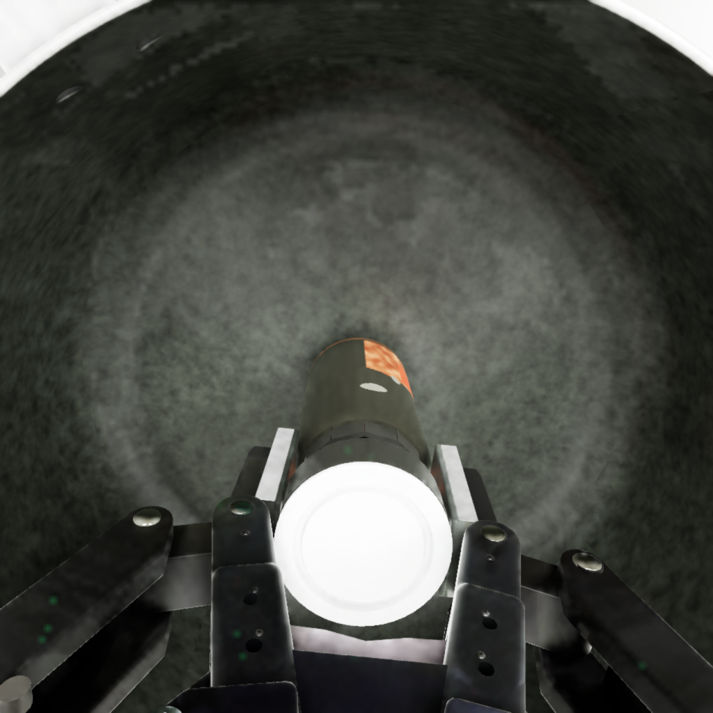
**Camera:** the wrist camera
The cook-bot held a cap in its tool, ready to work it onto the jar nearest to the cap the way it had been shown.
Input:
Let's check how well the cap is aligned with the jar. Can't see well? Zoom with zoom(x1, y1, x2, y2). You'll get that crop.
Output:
zoom(220, 370, 460, 610)
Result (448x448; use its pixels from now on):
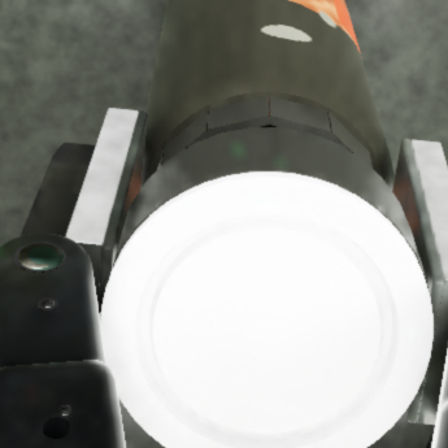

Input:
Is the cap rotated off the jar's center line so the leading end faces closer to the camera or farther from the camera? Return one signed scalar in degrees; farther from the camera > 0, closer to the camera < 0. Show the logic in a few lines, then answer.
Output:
Leading end at [265, 267]
10 mm back along its center line: [266, 305]
If it were straight, that would be at [267, 312]
The difference has a component of 6.8 px closer to the camera
At about 6.57 px/mm, that's 6.8 / 6.57 = 1.0 mm
Its back end leans asin(1.0 / 10) = 6° that way, so its leading end points farther from the camera
Final answer: 6

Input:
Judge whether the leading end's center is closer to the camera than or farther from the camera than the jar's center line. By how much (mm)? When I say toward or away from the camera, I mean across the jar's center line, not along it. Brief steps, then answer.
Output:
Leading end at [265, 267], jar at [265, 225]
Gap along the axis ≈ 10.3 mm
Pushed straight on, it lands at [263, 226]
Its miss has a component of 1.4 px farther from the camera
Scale that way ≈ 5.91 px/mm
Offset = 1.4 / 5.91 = 0.2 mm
Final answer: 0.2 mm farther
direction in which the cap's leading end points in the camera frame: [0.00, -0.21, 0.98]
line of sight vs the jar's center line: 32°
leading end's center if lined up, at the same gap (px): [267, 265]
